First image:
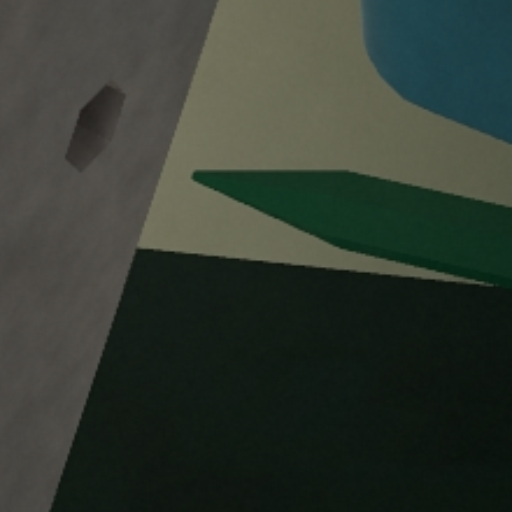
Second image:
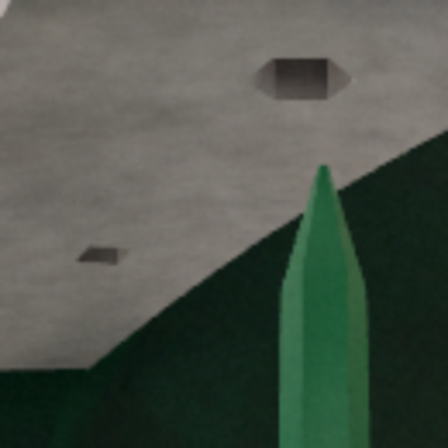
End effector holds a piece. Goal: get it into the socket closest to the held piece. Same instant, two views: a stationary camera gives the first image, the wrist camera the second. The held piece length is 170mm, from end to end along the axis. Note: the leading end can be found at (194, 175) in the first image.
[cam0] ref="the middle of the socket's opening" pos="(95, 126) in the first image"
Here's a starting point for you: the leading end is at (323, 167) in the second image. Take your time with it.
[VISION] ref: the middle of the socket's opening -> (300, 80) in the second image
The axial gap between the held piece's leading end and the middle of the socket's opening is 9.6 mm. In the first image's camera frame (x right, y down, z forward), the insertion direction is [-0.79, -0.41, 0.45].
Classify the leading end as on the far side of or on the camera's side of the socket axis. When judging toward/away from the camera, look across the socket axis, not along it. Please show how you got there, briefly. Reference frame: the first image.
The first image: leading end at (194, 175), socket at (95, 126)
The second image: leading end at (323, 167), socket at (300, 80)
Let g be the gap along the axis, d the offset away from the first image's camera, and s the offset downward in the first image
s ≈ 0.0 mm
In the first image it looks 10.1 mm out along the axis: 0.92 g + 0.39 d = 10.1
In the second image it looks 2.0 mm across the axis (right is positive): 0.61 d - 0.79 s = 2.0
Solving: g = 9.6 mm, d = 3.3 mm
Answer: far side
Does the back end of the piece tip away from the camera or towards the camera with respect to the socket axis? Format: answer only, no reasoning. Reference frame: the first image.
towards
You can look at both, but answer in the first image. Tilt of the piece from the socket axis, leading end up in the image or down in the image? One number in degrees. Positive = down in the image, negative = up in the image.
11
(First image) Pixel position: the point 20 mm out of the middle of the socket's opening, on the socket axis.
(279, 217)
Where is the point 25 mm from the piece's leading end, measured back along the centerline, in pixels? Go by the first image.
(417, 226)
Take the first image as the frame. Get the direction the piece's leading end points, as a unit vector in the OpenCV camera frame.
[-0.72, -0.17, 0.67]
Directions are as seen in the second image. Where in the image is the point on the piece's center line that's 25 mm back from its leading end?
(324, 357)
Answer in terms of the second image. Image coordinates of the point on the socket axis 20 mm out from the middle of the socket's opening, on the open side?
(302, 247)
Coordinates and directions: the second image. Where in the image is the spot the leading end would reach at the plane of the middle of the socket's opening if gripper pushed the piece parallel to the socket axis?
(322, 92)
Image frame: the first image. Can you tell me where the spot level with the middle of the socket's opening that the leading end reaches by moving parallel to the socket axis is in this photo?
(108, 132)
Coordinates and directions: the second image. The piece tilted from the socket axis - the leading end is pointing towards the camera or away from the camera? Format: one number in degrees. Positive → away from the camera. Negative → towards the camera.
19
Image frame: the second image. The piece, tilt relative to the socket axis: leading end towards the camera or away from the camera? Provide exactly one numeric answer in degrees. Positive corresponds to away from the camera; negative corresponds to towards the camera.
19
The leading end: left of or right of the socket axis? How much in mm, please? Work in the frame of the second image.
right, 2.0 mm
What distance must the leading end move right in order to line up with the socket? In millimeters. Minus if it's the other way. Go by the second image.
-2.0
